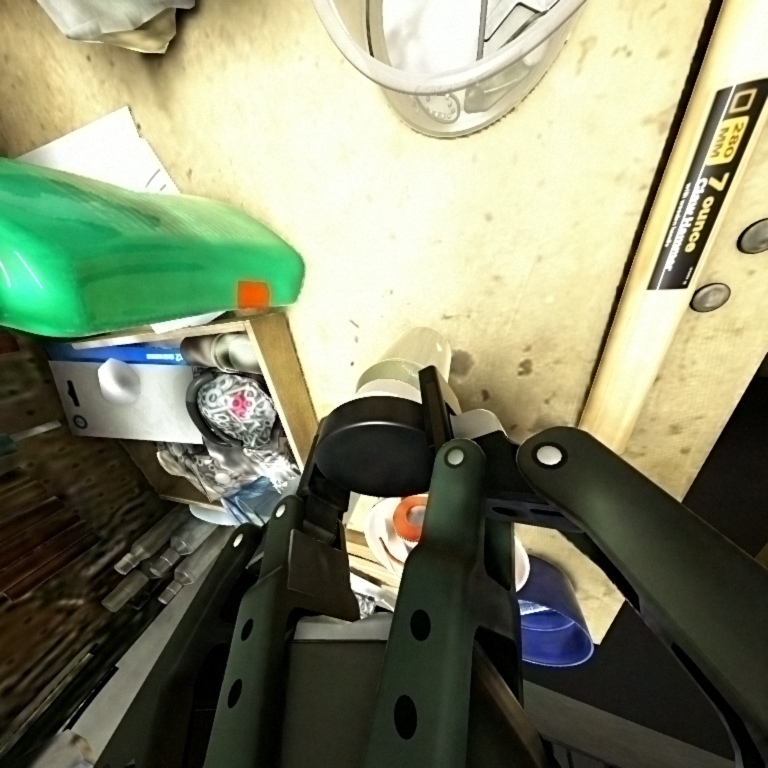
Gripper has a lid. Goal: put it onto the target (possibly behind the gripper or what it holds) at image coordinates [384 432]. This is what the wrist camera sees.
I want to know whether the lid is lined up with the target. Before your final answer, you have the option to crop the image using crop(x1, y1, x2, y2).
crop(260, 350, 470, 560)
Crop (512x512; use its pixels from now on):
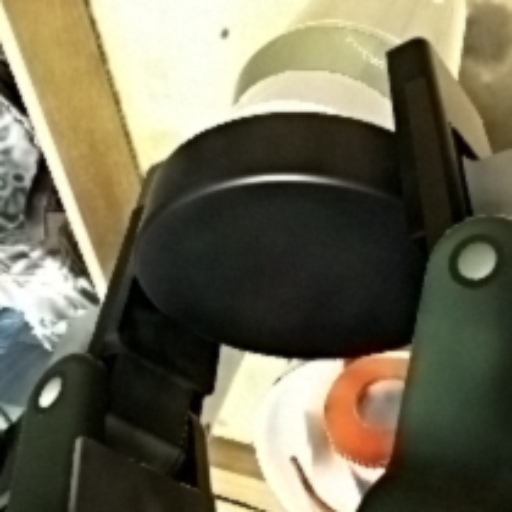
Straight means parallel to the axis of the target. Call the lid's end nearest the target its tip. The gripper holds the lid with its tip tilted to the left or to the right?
The tip is tilted to the left.
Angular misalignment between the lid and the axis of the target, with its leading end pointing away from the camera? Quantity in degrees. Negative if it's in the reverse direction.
-10
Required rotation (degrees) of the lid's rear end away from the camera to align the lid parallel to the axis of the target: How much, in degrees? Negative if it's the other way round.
-10
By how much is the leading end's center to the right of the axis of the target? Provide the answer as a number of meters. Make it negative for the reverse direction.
+0.0018
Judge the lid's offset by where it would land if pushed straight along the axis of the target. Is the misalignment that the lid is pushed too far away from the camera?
No
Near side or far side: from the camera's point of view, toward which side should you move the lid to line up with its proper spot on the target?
Far side
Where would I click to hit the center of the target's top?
[303, 200]
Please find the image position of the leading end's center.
[305, 222]
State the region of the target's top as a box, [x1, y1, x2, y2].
[199, 99, 418, 288]
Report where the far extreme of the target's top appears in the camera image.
[270, 273]
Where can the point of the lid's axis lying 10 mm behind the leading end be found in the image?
[301, 278]
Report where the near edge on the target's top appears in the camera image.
[343, 111]
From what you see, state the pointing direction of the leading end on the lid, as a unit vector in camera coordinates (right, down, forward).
[0.06, -0.66, 0.75]
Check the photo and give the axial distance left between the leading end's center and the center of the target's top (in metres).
0.0093 m
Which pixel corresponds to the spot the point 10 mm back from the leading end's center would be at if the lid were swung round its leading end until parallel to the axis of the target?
[285, 265]
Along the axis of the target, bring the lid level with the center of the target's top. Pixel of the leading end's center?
[320, 188]
